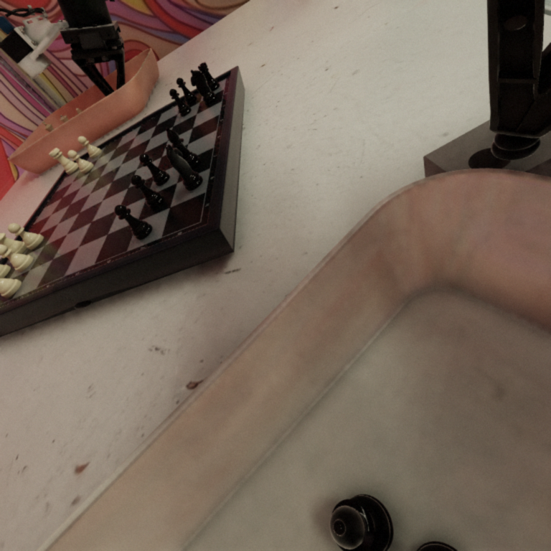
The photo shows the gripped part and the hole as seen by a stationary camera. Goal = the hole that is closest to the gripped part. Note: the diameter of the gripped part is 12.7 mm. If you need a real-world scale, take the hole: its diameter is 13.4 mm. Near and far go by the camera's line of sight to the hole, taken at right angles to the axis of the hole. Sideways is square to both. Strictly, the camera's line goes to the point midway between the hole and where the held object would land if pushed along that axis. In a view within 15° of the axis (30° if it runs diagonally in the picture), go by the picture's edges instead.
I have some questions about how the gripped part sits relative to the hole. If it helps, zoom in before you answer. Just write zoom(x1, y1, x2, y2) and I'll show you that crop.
zoom(421, 100, 551, 230)
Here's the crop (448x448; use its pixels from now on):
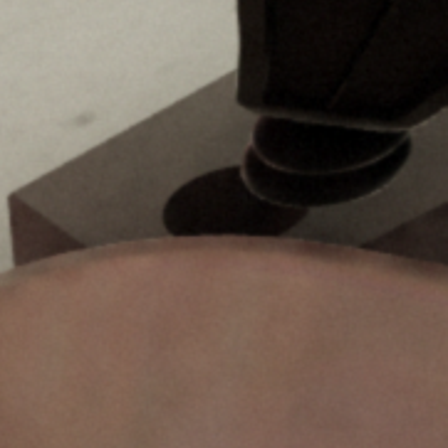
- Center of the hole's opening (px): (235, 205)
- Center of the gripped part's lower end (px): (321, 167)
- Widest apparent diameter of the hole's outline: 153 px
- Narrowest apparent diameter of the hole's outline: 80 px
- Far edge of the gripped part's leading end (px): (325, 126)
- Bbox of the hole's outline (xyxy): [162, 164, 314, 247]
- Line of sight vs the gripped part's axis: 54°
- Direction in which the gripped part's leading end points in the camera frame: [0.38, 0.57, 0.73]
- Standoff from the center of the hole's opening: 8.6 mm
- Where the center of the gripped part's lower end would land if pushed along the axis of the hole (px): (309, 239)
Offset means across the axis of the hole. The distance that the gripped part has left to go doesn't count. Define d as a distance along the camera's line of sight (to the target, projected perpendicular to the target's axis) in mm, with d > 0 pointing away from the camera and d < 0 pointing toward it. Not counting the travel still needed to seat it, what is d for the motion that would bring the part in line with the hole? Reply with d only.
6.4
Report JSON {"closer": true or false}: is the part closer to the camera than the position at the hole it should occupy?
{"closer": true}
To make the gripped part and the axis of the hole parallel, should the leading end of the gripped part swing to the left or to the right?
Right
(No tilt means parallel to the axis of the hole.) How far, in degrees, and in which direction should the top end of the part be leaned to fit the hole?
2° to the left
